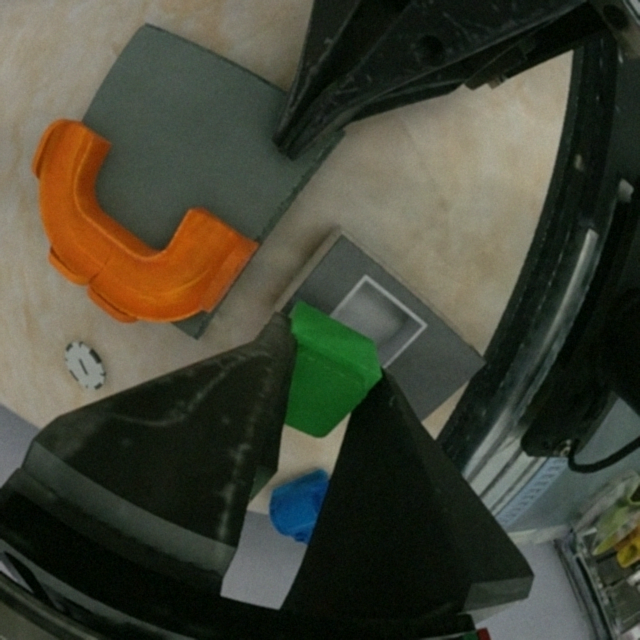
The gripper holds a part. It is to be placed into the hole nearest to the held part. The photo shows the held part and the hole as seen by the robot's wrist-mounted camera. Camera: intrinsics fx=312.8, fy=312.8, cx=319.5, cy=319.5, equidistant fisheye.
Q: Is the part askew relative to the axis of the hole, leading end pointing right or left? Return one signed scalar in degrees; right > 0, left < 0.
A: 1.4

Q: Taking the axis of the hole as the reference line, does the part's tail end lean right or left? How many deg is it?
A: left, 1.4°

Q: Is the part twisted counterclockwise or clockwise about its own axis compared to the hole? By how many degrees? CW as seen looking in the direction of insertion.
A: counterclockwise, 6.3°

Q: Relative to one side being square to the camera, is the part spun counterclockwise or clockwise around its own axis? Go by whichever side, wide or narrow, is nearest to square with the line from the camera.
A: clockwise

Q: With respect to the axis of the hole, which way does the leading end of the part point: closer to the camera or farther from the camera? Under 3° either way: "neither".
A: closer

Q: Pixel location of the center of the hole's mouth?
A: [368, 333]

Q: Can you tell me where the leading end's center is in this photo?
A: [313, 353]

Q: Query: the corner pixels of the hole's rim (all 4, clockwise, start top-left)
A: [366, 278], [422, 326], [368, 380], [312, 340]

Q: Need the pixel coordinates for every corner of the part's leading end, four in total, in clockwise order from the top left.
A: [299, 297], [374, 340], [324, 399], [256, 364]

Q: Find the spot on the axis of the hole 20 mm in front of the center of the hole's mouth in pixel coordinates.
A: [374, 358]

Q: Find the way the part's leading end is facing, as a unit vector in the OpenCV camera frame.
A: [0.04, -0.47, 0.88]

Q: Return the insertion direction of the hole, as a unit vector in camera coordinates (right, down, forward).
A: [0.03, -0.39, 0.92]

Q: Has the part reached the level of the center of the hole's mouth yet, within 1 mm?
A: no

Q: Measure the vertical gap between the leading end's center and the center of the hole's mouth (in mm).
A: 16 mm

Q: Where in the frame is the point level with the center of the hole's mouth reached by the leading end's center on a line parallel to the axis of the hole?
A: [315, 333]

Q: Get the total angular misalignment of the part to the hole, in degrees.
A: 4.7°
